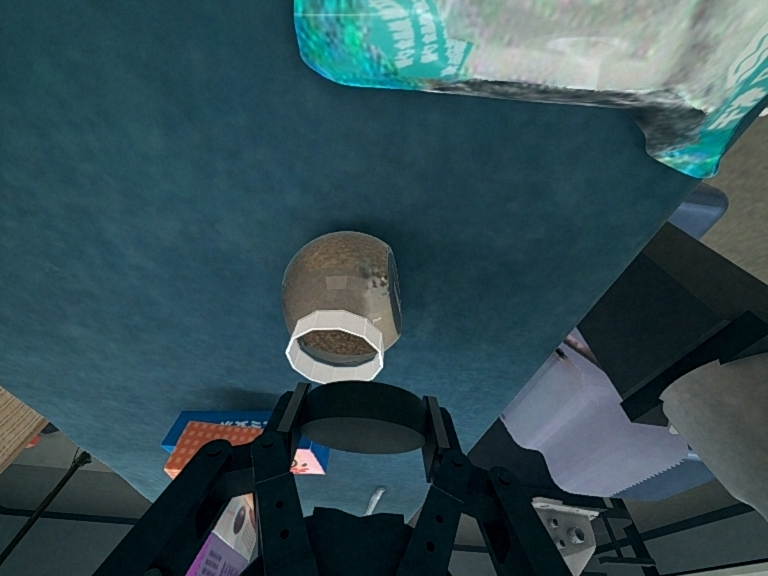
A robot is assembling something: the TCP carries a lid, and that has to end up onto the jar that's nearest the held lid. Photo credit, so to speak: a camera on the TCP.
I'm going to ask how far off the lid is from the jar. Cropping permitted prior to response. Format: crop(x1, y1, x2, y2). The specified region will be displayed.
crop(220, 280, 480, 540)
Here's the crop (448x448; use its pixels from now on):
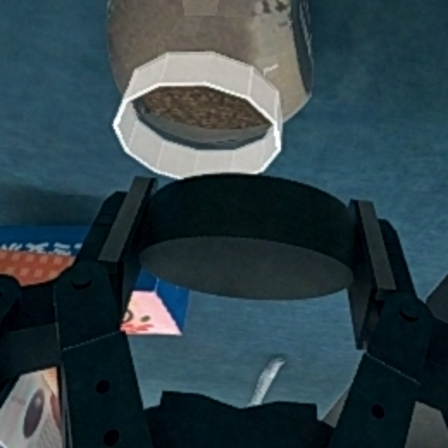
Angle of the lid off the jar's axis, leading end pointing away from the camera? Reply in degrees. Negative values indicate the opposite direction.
-8
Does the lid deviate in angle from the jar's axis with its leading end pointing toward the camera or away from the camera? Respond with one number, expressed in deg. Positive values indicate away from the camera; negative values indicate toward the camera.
-8
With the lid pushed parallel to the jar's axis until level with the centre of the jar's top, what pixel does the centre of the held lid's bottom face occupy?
x=257, y=155
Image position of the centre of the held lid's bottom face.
x=251, y=216
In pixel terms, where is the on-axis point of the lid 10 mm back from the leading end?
x=248, y=249
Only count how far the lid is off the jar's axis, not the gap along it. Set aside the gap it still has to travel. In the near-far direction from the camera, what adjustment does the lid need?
Move it nearer the camera.
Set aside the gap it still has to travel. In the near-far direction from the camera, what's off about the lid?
It's too far from the camera.
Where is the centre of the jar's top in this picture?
x=198, y=137
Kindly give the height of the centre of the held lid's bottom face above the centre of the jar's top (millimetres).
23 mm
